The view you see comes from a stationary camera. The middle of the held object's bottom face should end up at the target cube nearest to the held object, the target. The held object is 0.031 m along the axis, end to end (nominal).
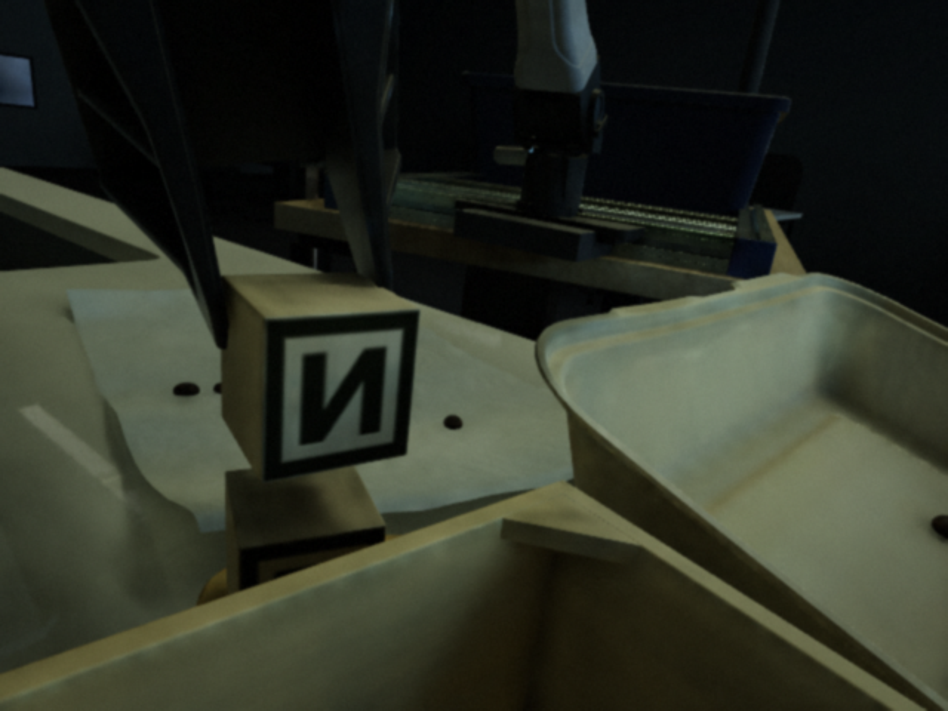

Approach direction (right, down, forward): [-0.11, 0.94, 0.32]

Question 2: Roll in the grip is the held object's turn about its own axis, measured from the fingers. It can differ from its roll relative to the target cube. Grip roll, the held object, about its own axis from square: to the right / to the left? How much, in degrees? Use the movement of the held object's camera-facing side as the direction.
Right, 11°
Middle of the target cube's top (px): (302, 495)

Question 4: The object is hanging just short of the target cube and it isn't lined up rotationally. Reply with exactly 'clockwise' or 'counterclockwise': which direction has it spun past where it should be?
counterclockwise

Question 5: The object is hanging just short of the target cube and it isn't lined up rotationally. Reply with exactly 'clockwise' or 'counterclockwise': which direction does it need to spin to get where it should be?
clockwise
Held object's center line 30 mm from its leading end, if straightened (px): (316, 294)

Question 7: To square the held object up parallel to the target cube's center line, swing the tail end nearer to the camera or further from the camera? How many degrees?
0°

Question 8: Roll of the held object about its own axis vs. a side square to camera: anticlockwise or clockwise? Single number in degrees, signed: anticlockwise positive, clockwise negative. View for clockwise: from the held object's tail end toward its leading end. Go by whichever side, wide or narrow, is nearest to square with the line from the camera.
20
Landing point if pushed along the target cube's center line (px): (309, 502)
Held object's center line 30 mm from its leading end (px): (316, 294)

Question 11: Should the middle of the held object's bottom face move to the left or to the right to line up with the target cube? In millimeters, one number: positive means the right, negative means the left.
-1.5

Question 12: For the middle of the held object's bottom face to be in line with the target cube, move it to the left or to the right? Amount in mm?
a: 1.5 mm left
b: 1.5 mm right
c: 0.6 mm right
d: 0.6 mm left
a

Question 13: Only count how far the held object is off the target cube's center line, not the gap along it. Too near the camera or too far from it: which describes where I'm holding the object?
Too near the camera.

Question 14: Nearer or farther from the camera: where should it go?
farther
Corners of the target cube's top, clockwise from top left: (224, 470), (352, 456), (387, 523), (237, 546)
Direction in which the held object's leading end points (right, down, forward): [-0.11, 0.94, 0.33]
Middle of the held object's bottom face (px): (311, 436)
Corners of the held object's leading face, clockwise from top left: (220, 417), (349, 399), (407, 456), (260, 485)
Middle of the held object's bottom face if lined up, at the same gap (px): (304, 430)
